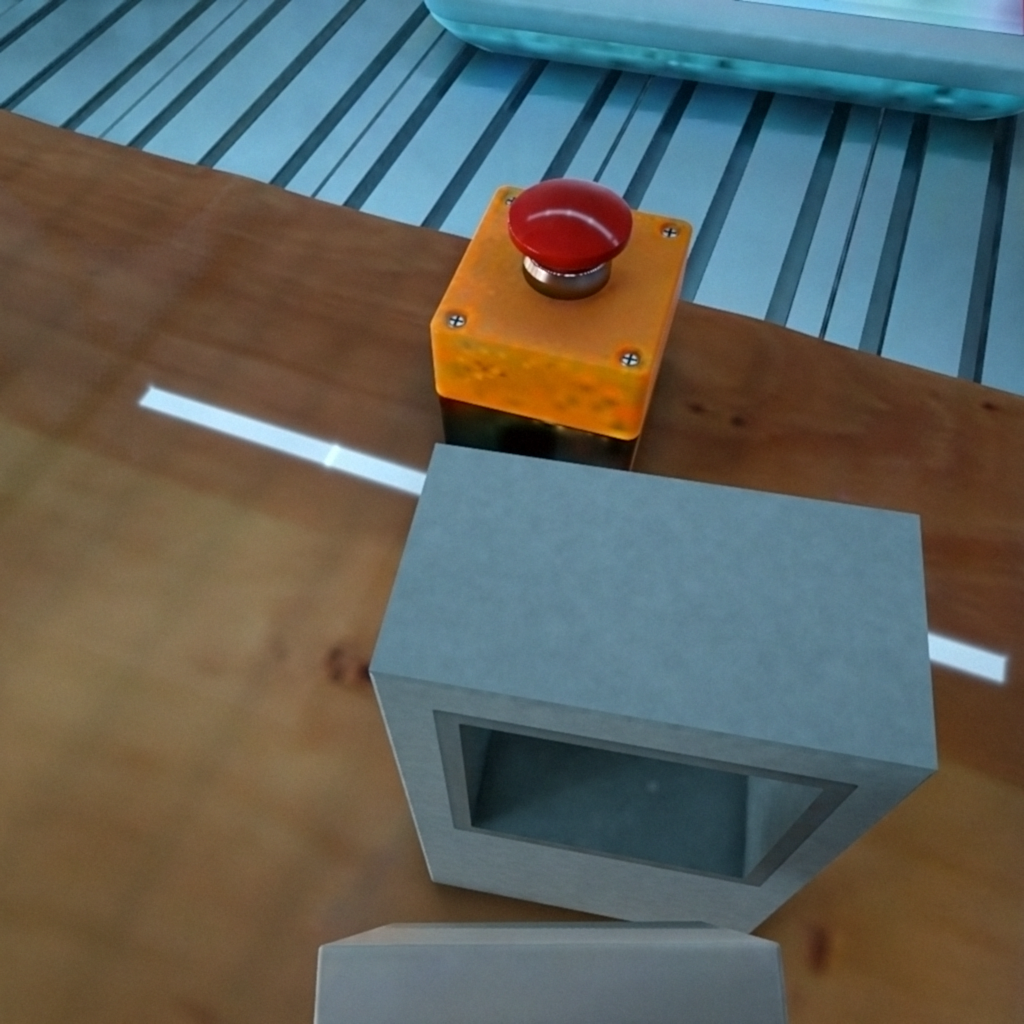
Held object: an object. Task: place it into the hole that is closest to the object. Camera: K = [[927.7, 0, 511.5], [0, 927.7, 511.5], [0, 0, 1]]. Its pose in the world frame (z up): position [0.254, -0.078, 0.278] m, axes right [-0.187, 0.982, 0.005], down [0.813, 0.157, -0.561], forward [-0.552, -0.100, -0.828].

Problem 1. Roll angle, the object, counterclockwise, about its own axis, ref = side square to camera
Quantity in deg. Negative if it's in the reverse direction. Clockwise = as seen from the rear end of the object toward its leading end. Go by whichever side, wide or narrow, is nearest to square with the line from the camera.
0

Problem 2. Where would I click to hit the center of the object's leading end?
(547, 930)

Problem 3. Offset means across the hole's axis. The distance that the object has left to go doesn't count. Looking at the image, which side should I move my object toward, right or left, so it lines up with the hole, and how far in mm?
Right, 10 mm

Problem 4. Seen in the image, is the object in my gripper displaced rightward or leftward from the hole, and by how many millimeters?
Leftward, 10 mm

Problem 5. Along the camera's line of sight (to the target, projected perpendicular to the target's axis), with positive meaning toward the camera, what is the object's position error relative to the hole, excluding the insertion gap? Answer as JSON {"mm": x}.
{"mm": 23}

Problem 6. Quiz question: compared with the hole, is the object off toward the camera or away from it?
Toward it

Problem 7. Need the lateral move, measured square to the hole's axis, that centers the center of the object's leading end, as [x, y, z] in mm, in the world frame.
[0.0, 10.4, -23.1]

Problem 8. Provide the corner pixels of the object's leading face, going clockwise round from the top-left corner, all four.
(318, 945), (390, 923), (704, 920), (781, 942)

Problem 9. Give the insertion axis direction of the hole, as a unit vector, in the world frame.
[-1.00, 0.00, 0.00]

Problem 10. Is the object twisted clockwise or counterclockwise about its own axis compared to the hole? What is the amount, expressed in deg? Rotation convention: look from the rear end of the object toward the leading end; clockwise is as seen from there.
counterclockwise, 1 degree

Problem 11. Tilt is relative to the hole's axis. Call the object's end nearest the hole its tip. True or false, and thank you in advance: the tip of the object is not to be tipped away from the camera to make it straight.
False

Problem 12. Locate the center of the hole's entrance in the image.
(619, 810)

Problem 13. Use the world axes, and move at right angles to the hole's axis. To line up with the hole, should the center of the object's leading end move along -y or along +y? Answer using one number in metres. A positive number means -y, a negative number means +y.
-0.010

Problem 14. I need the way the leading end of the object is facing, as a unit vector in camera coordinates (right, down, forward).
[-0.01, -0.93, 0.37]

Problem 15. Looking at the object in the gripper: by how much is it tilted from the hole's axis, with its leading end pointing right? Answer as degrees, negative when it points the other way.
-10
